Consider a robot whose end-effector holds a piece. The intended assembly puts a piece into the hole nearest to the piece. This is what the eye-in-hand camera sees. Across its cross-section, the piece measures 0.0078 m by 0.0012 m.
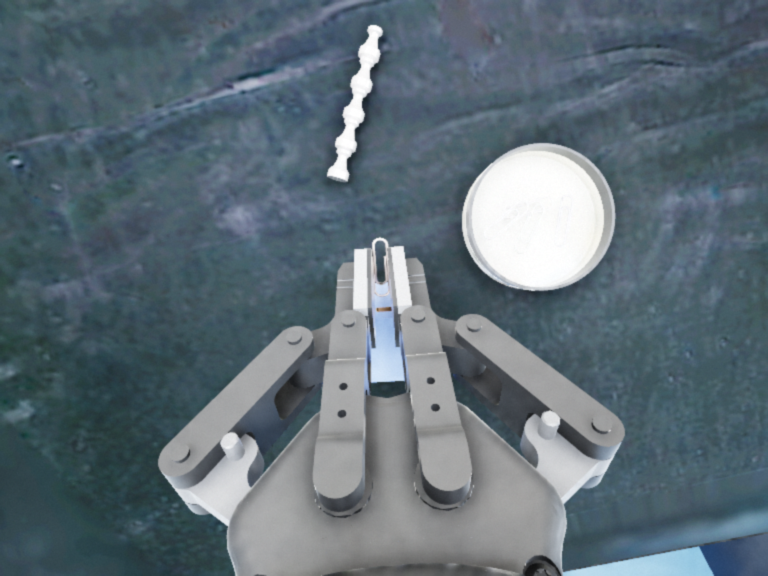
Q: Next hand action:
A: Move the piece 2.0 mm to the right and 1.8 mm nearer to the camera. Then push it straight in.
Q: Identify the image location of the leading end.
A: (382, 297)
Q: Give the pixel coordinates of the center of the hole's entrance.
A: (387, 309)
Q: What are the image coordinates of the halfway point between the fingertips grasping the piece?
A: (380, 275)
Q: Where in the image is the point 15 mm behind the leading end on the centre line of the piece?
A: (380, 266)
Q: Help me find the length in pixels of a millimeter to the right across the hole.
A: 2.3
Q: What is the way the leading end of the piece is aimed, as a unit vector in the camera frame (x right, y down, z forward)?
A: [0.06, 0.87, 0.50]
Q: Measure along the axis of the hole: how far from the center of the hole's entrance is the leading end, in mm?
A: 5.3 mm
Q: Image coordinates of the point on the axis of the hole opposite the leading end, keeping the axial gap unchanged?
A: (387, 298)
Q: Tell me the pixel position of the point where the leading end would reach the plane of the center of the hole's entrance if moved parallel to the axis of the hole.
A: (383, 307)
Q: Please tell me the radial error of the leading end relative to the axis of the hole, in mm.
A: 2.7
